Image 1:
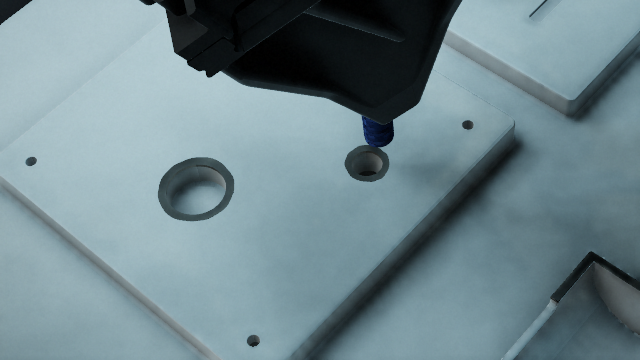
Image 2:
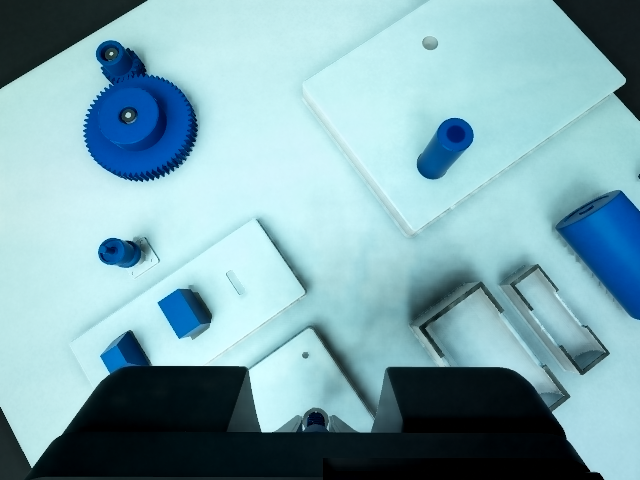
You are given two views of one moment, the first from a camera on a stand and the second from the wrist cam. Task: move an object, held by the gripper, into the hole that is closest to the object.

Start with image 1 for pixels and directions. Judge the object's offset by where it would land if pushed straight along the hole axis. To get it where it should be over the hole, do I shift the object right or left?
left
